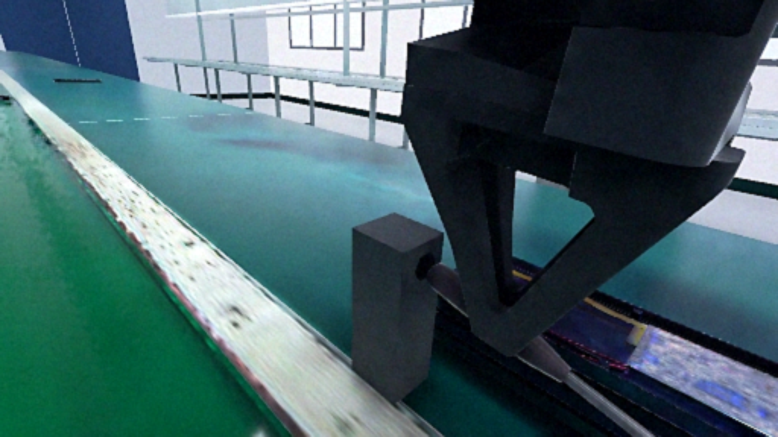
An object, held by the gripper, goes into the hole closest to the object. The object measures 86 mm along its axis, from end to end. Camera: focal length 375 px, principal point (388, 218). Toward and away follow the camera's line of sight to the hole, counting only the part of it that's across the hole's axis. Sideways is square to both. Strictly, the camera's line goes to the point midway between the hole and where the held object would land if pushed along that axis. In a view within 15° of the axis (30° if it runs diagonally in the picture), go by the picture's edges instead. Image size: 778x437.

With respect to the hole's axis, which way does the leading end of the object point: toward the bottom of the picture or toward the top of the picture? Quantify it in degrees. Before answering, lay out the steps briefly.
Leading end at (432, 271)
50 mm back along its center line: (556, 368)
If it were straight, that would be at (570, 340)
The difference has a component of 32.0 px toward the bottom of the picture
At about 3.44 px/mm, that's 32.0 / 3.44 = 9.3 mm
Its tail end leans asin(9.3 / 50) = 11° that way, so its leading end points toward the top of the picture
So: Up, 11°
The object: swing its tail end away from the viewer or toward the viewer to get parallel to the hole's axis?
Toward
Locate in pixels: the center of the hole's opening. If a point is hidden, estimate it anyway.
(425, 266)
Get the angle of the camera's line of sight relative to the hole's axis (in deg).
59°
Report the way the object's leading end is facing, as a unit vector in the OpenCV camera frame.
[-0.68, -0.51, 0.52]
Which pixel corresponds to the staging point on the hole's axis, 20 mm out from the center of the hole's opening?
(470, 289)
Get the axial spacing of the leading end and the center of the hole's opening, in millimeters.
3.5 mm
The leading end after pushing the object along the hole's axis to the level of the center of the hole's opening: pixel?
(424, 267)
